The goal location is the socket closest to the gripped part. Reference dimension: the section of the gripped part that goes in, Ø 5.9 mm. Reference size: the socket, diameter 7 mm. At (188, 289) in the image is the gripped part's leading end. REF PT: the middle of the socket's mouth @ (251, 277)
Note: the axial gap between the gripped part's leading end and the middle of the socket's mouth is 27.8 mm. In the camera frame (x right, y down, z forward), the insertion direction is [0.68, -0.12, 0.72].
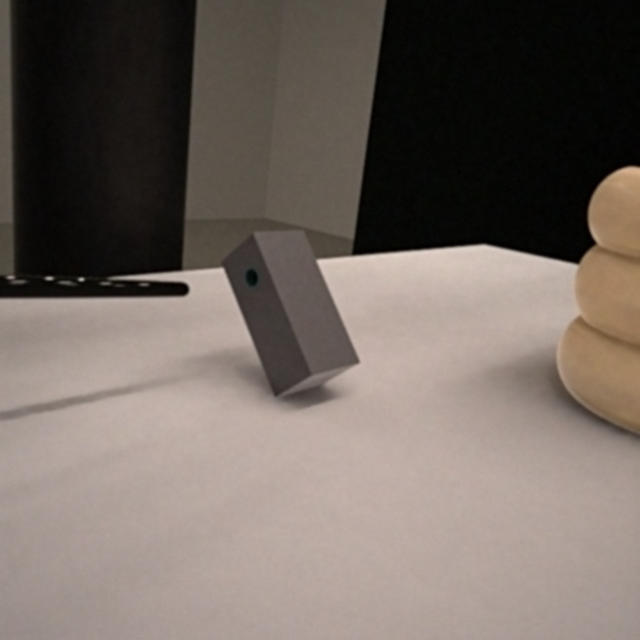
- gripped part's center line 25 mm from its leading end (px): (126, 288)
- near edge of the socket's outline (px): (257, 277)
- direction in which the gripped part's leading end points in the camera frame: [0.67, -0.02, 0.75]
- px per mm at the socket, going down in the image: 2.6
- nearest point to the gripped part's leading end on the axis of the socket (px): (192, 283)
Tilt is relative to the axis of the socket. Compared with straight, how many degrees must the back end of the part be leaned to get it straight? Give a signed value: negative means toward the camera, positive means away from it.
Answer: +2°
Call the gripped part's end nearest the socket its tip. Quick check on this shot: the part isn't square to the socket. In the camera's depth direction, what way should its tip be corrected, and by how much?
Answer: Toward the camera, 2°
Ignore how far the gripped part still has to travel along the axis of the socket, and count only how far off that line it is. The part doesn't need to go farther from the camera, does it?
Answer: No, it doesn't.
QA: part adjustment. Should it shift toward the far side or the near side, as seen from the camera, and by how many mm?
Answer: Near side, 2.8 mm
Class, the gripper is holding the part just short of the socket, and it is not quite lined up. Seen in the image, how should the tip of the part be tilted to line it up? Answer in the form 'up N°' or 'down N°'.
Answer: up 6°
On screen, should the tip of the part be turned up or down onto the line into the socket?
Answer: up
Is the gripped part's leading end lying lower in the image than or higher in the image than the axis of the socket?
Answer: lower
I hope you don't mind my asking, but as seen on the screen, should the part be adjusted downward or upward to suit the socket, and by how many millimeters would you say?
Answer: Upward, 1.8 mm
